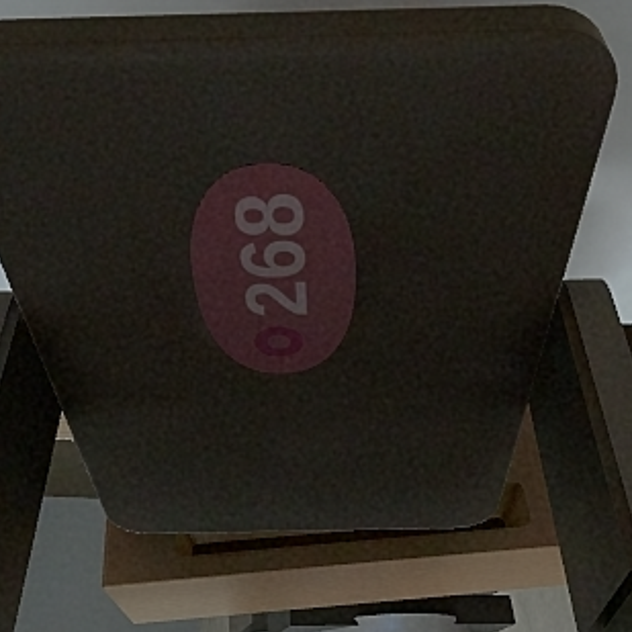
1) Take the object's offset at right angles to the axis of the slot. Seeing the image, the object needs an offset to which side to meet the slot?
The right
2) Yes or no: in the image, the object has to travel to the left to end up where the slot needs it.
No
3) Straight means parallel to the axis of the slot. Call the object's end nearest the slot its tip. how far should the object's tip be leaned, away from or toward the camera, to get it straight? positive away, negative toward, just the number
+9°
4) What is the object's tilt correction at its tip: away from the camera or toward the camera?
The tip needs 9° away from the camera.
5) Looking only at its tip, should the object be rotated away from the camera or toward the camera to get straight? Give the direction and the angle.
Away from the camera, 9°
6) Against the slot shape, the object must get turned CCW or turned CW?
CCW
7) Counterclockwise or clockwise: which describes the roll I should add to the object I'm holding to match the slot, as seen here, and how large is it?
Counterclockwise, 4°.
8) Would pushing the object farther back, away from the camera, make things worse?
No
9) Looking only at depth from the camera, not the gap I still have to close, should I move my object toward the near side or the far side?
Toward the far side.
